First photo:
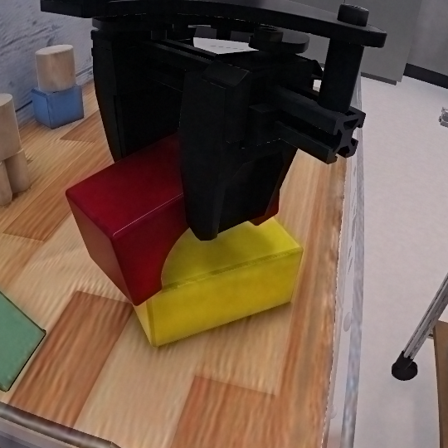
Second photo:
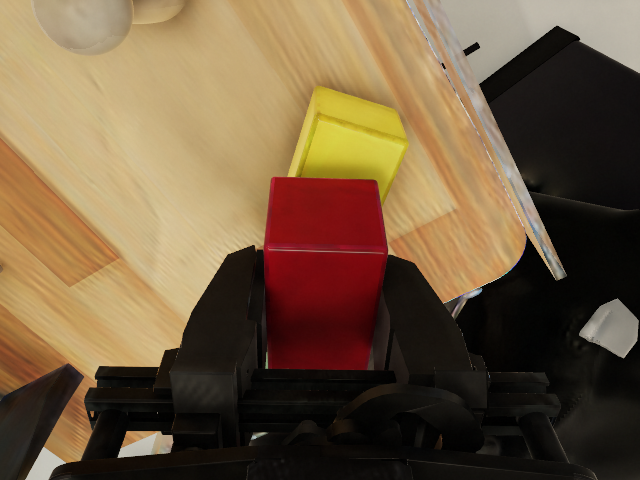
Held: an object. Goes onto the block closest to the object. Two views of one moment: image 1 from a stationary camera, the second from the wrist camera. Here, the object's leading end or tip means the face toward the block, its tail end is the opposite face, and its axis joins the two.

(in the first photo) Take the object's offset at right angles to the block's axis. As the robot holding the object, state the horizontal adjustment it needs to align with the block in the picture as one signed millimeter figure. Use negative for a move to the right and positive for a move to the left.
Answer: -10 mm
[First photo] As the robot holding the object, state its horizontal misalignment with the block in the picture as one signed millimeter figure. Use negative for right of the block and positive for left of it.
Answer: +10 mm
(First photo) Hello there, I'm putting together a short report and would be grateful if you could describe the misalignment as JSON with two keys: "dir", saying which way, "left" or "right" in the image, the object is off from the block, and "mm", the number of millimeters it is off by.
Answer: {"dir": "left", "mm": 10}
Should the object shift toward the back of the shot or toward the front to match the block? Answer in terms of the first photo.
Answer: Toward the back
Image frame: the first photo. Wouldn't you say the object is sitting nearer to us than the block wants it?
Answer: Yes
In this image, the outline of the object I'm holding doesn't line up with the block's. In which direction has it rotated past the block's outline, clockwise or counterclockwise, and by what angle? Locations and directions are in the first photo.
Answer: Counterclockwise, 14.9°.
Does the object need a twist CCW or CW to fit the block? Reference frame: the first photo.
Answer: It needs a 14.9° twist CW.
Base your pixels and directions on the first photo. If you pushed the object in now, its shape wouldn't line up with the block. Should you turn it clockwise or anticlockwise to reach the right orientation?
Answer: Turn it clockwise.
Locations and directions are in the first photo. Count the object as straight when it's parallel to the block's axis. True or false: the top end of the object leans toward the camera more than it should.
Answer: True
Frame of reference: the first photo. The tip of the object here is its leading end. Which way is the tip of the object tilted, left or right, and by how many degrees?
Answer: Right, 6.6 degrees
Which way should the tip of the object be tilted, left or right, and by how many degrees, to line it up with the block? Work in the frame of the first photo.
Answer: Left, 6.6 degrees
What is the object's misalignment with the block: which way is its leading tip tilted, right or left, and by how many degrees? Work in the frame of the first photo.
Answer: Right, 6.6 degrees
